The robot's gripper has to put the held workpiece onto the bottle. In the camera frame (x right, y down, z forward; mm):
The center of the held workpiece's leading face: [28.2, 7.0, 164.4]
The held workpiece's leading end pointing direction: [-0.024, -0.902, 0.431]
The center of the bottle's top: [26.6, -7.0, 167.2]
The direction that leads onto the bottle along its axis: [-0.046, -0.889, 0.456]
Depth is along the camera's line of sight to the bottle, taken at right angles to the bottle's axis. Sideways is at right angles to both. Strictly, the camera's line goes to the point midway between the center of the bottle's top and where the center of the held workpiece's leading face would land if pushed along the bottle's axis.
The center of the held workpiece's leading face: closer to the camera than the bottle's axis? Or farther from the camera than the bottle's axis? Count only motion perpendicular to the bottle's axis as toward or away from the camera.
farther
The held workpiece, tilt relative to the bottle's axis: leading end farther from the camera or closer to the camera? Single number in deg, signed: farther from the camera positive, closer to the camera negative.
-1
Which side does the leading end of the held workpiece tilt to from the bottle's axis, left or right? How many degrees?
2° right
